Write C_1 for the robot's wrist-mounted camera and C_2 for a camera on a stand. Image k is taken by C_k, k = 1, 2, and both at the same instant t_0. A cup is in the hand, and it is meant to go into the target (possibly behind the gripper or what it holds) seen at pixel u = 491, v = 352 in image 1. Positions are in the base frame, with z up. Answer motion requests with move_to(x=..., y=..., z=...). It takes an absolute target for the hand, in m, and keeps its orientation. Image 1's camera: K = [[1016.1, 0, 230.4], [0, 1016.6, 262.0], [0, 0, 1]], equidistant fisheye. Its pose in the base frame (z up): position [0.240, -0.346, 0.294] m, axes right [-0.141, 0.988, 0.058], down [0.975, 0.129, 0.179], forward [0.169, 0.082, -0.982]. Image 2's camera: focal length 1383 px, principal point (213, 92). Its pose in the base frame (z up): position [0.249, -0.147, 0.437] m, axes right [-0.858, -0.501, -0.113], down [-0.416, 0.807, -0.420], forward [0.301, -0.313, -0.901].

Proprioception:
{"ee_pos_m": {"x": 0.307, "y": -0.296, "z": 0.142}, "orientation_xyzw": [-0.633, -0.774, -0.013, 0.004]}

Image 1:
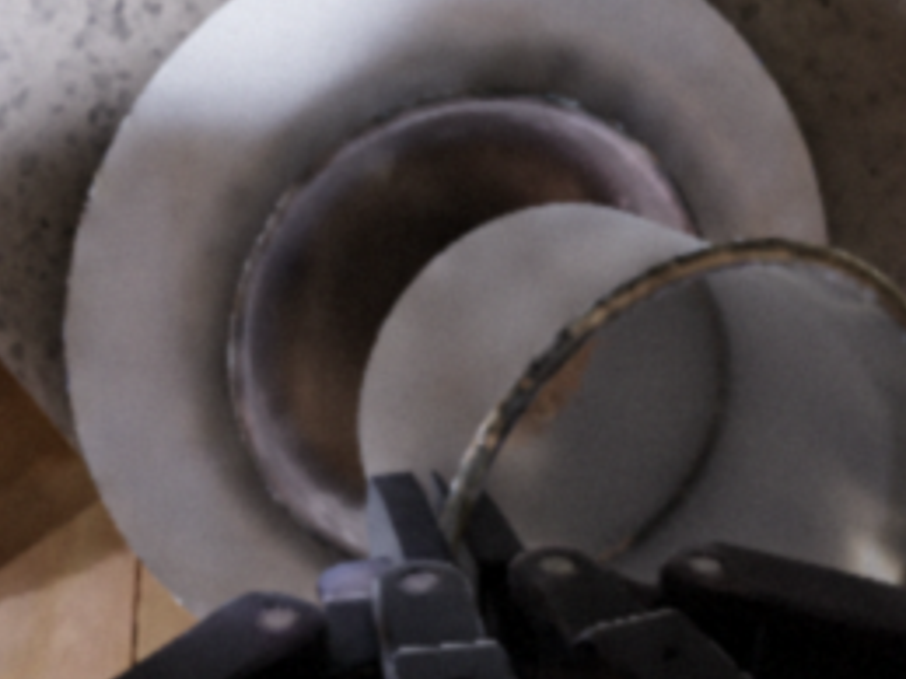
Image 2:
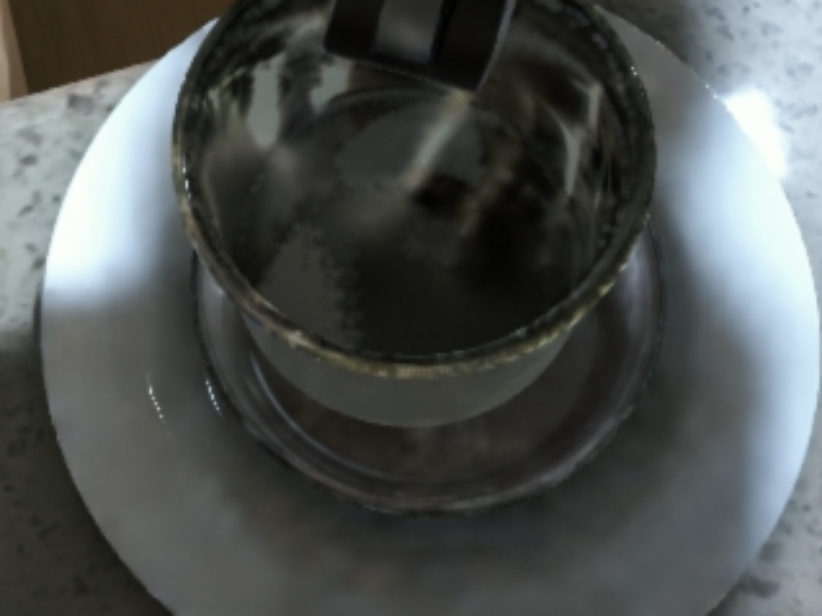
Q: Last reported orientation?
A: [-0.633, -0.774, -0.013, 0.004]

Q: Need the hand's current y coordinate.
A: -0.296 m

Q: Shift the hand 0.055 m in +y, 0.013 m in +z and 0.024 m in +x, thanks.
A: move_to(x=0.331, y=-0.241, z=0.155)
